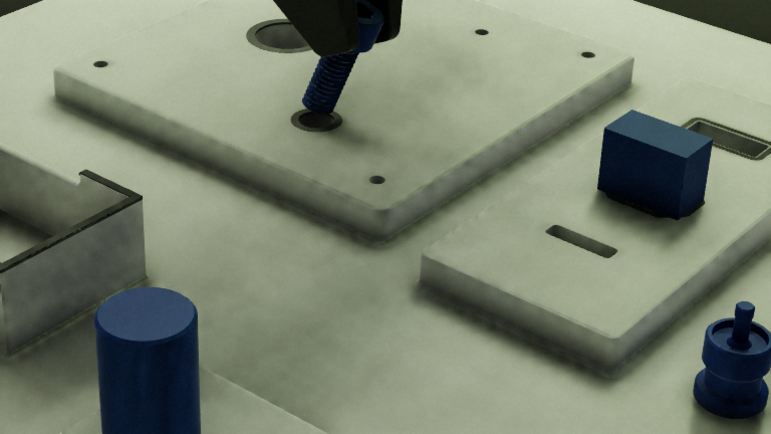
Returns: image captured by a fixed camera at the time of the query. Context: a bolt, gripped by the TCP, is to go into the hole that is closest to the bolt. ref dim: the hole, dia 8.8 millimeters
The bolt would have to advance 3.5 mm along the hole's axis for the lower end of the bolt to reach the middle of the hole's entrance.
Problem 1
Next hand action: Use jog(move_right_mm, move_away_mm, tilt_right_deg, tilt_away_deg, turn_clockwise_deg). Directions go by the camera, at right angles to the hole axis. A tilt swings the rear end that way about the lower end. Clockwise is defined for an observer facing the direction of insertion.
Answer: jog(-0.1, -0.6, -20, 5, 0)
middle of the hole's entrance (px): (316, 119)
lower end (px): (317, 105)
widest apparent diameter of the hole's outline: 36 px
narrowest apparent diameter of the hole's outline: 17 px
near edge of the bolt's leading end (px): (316, 114)
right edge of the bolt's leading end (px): (333, 110)
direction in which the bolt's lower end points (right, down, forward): [-0.37, 0.76, 0.54]
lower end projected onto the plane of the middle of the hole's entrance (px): (317, 118)
